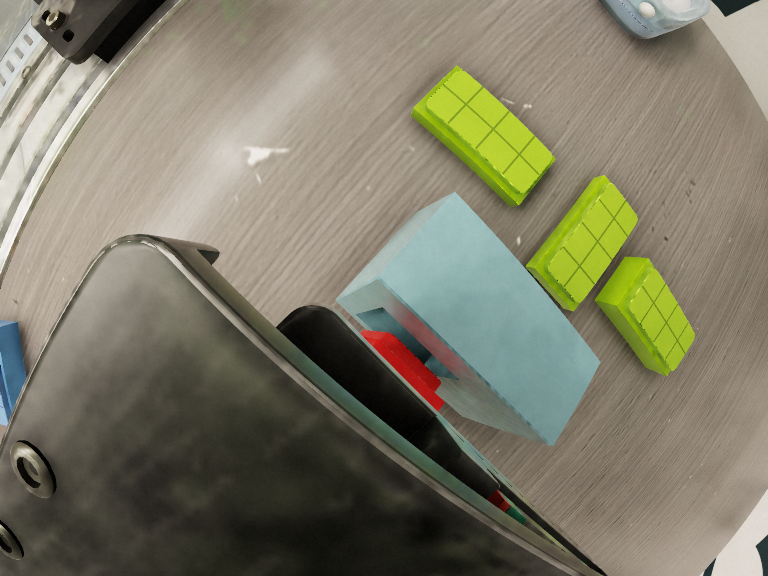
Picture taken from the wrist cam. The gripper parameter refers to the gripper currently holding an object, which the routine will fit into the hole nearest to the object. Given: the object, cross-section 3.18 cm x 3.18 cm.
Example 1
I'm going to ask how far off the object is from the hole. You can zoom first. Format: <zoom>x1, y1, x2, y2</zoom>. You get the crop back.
<zoom>310, 240, 490, 420</zoom>
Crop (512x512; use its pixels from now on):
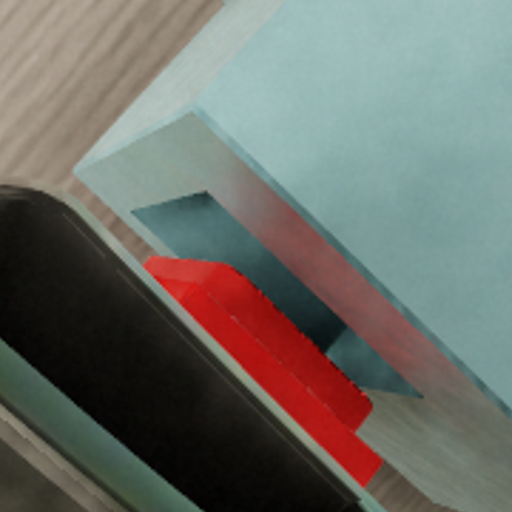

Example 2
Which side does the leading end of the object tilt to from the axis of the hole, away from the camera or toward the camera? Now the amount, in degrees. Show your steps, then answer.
If it were straight, the object would be seen about 79° from end-on
It's seen about 77° from end-on
Its rear end leans 79 - 77 = 2° toward the camera, so its leading end points away from the camera
Final answer: away, 2°

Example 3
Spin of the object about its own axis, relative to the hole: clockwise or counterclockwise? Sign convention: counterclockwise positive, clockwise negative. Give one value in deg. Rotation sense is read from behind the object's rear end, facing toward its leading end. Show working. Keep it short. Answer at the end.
Across its leading end, its midline runs from [185, 255] to [327, 394]
Matched to the hole, that would run from [180, 255] to [333, 396]
So it's rolled about 7° clockwise
Final answer: -7

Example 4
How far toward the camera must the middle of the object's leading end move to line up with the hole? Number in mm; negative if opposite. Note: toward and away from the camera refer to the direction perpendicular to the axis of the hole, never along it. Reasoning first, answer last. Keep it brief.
Leading end at [259, 328], hole at [264, 298]
Gap along the axis ≈ 2.9 mm
Pushed straight in, it lands at [273, 310]
Its miss has a component of 3.8 px away from the camera
Scale that way ≈ 1.8 px/mm
Offset = 3.8 / 1.8 = 2.1 mm
Final answer: 2.1
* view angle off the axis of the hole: 77°
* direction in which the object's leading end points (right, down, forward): [0.62, -0.71, 0.33]
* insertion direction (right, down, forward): [0.63, -0.71, 0.30]
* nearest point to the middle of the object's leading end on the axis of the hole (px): [249, 316]
